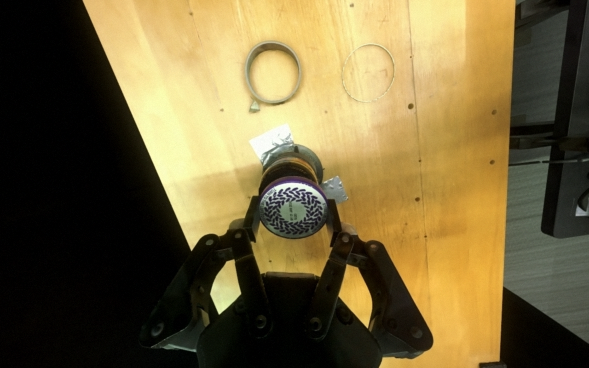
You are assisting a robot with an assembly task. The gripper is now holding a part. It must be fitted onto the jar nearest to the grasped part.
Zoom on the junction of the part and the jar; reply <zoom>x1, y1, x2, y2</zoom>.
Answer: <zoom>230, 140, 370, 280</zoom>
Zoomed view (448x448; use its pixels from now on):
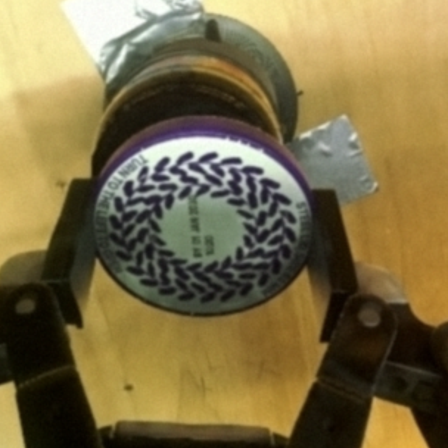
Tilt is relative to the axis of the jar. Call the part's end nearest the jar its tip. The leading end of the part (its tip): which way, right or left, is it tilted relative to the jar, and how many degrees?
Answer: Left, 2°
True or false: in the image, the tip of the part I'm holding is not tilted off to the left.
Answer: False
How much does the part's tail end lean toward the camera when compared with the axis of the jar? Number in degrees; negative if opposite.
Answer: -13
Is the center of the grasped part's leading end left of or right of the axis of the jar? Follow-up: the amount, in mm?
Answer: Right, 7 mm
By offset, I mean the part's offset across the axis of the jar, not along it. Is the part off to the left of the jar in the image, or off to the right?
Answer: It's off to the right.
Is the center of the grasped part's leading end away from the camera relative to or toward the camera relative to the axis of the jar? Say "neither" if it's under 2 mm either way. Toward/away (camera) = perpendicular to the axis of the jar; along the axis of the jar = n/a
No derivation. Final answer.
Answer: Away
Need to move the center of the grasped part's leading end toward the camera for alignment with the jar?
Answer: Yes
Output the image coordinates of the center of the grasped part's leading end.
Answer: [203, 213]
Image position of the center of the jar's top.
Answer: [182, 187]
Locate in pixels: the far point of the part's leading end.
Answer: [189, 295]
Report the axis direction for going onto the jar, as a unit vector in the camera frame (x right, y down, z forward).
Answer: [0.02, -0.23, 0.97]
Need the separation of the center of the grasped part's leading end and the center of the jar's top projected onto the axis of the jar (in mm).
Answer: 8 mm
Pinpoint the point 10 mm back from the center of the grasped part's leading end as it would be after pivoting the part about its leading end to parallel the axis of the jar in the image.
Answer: [202, 226]
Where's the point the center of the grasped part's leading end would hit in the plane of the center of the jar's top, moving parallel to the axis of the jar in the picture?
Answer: [203, 204]
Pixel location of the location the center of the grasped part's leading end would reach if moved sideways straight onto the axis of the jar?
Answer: [180, 195]
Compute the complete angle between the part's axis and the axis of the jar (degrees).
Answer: 13°
